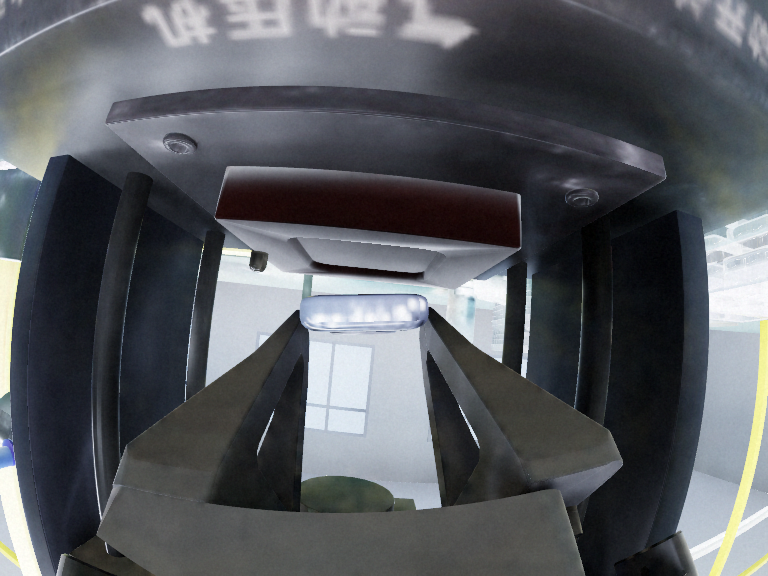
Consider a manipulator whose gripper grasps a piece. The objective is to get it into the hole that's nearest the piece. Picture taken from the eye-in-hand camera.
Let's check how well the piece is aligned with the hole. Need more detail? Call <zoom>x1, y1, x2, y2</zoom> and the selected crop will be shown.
<zoom>240, 150, 500, 410</zoom>
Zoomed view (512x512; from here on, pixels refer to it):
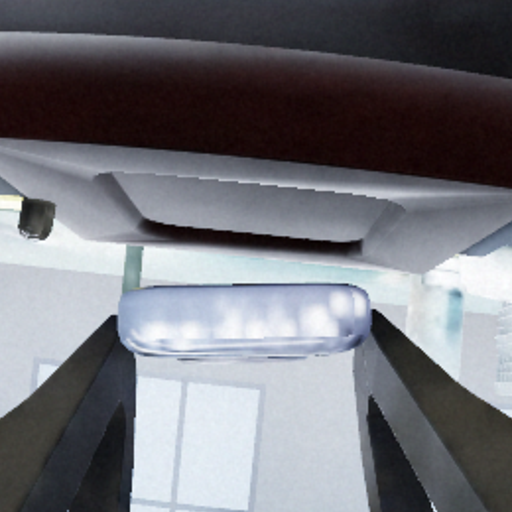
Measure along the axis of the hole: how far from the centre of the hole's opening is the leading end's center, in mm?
13 mm
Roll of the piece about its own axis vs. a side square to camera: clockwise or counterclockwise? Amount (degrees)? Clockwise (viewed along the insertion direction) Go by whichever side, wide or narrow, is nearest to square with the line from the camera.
2° clockwise
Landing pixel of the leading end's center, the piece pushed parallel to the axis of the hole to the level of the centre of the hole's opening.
(249, 223)
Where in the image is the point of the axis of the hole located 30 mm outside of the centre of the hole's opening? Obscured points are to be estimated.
(231, 396)
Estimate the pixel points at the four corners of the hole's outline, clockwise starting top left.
(79, 168), (418, 201), (364, 260), (139, 237)
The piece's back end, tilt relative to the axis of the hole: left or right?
right
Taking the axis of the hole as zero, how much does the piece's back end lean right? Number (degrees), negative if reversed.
7
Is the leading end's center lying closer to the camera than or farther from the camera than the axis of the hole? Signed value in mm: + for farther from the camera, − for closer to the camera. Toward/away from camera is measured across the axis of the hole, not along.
0
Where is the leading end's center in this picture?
(241, 296)
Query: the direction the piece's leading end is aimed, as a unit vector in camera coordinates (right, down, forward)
[-0.03, -0.99, 0.12]
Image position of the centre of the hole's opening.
(249, 222)
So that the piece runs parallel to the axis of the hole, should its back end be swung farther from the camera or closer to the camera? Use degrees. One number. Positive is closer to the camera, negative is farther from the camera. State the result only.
1
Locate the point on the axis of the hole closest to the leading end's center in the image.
(241, 295)
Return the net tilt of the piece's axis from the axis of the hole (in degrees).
7
